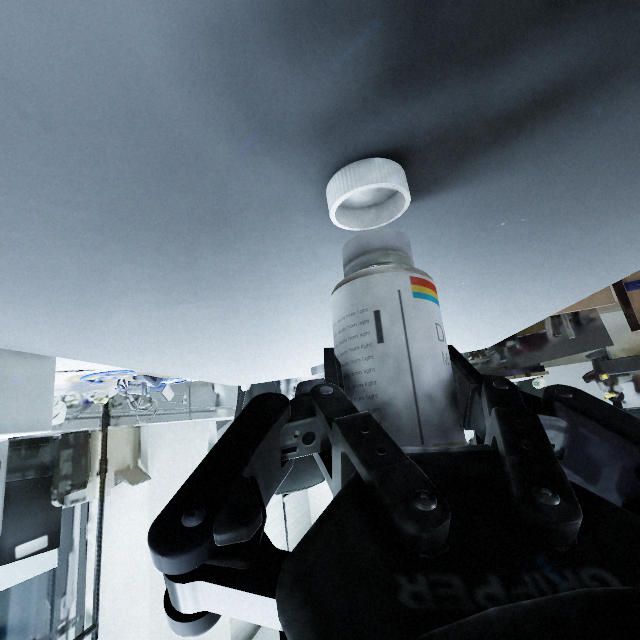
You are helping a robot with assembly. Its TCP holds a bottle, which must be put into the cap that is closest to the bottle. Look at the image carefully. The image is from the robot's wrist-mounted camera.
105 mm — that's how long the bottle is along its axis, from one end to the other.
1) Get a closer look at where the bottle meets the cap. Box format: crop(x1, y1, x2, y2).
crop(220, 160, 560, 500)
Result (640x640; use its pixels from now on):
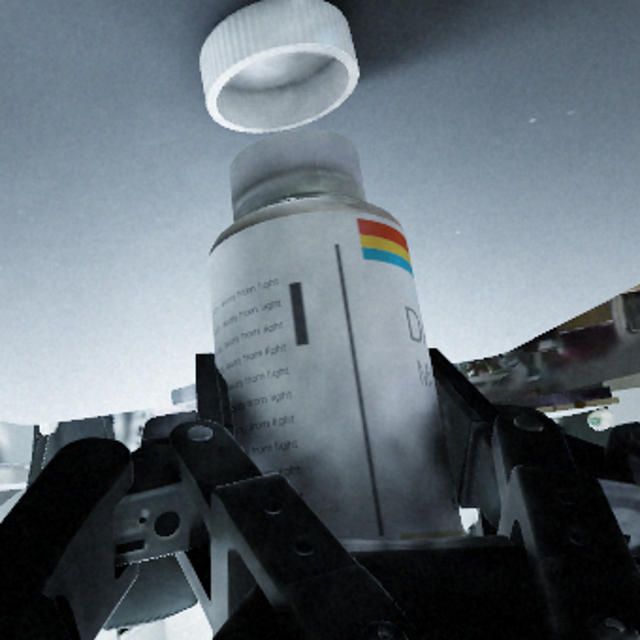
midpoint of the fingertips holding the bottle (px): (312, 379)
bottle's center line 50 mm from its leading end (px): (316, 343)
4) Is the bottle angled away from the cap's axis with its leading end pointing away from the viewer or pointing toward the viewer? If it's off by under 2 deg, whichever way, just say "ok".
away
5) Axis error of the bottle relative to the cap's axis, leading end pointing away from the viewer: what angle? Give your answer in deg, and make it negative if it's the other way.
6
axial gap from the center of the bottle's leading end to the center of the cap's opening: 15.8 mm
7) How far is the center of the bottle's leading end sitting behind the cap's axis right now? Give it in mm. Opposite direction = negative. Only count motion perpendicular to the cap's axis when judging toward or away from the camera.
11.6
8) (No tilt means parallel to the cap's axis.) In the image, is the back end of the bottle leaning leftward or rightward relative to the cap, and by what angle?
Leftward, 3°
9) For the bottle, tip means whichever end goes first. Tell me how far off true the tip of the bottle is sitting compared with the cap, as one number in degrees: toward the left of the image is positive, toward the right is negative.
-3°
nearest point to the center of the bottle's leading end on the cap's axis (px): (292, 148)
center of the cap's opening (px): (281, 93)
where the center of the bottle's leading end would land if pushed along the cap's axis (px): (283, 116)
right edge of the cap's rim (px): (349, 77)
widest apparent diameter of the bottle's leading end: 130 px
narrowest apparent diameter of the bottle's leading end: 67 px
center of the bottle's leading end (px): (293, 167)
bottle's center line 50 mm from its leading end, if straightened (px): (327, 346)
